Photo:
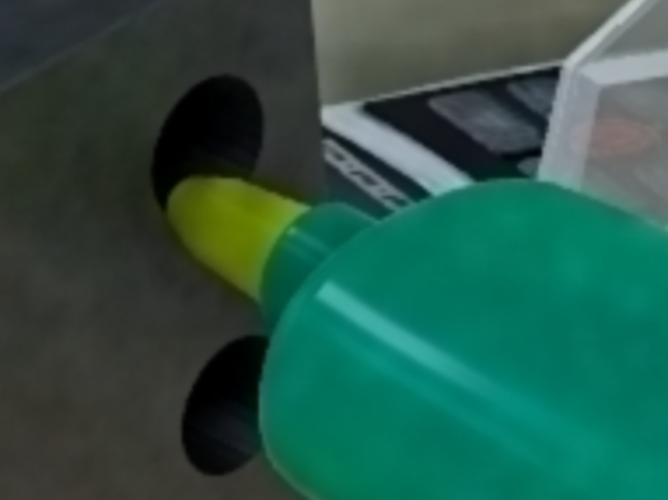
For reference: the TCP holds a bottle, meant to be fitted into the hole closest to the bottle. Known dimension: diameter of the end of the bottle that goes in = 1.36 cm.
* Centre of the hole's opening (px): x=208, y=149
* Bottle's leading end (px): x=184, y=201
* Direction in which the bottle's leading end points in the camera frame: [-0.69, -0.39, 0.62]
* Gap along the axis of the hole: 2.0 mm
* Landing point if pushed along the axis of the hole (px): x=170, y=194
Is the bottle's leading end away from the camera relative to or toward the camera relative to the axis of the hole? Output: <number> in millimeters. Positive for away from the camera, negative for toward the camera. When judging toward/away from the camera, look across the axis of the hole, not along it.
-2.5
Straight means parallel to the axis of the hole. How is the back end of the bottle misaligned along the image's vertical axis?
Tilted down
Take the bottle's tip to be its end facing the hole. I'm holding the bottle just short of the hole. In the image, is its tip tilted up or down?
Up
